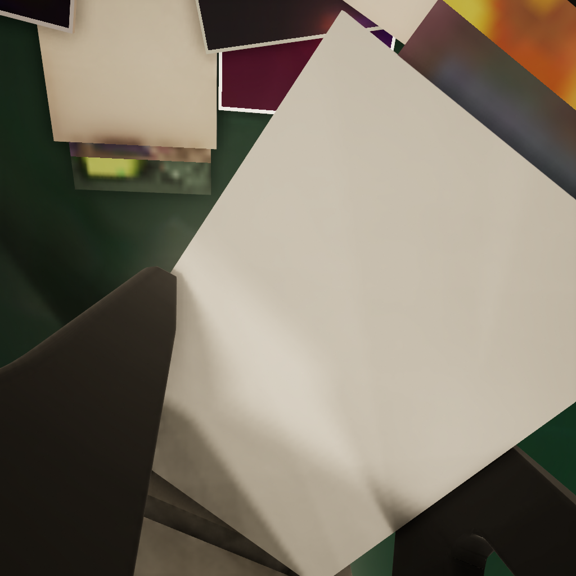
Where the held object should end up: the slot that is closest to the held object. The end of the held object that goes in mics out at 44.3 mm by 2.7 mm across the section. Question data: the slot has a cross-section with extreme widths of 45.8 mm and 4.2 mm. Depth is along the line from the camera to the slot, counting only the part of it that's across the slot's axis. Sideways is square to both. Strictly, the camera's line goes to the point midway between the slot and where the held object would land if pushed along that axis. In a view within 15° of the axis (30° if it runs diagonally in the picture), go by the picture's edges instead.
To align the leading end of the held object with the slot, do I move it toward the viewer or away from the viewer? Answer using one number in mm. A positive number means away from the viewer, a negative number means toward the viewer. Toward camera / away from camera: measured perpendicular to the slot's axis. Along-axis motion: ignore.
6.6

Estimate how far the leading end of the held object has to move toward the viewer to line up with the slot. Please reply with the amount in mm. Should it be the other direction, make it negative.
-6.6

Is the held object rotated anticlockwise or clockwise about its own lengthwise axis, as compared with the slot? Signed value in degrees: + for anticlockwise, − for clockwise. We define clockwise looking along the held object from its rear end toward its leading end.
-16.6

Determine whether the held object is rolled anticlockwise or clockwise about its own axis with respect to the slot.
clockwise

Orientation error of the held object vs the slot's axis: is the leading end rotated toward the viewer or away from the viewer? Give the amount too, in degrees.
7.7° away

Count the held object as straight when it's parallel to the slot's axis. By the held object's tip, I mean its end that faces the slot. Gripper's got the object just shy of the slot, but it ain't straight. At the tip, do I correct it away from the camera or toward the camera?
Toward

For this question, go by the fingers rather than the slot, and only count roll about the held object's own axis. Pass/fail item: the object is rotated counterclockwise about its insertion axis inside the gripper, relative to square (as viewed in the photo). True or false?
False

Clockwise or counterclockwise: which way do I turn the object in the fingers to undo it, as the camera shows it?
counterclockwise
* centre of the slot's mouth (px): (196, 526)
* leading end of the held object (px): (201, 497)
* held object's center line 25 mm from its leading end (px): (297, 400)
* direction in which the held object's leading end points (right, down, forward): [-0.57, 0.68, 0.46]
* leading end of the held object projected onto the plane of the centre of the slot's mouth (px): (163, 537)
